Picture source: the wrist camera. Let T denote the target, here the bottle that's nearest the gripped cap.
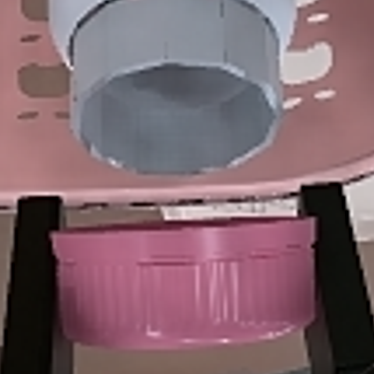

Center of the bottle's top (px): (178, 123)
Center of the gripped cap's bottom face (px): (184, 223)
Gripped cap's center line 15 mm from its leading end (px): (189, 321)
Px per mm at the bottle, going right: 6.2
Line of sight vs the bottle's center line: 57°
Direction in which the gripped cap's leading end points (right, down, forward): [-0.05, -1.00, -0.05]
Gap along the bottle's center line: 18 mm
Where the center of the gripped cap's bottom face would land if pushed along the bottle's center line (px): (179, 123)

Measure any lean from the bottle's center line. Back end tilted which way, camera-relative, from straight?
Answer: Away from the camera.

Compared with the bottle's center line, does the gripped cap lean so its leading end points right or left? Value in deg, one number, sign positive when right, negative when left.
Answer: -1
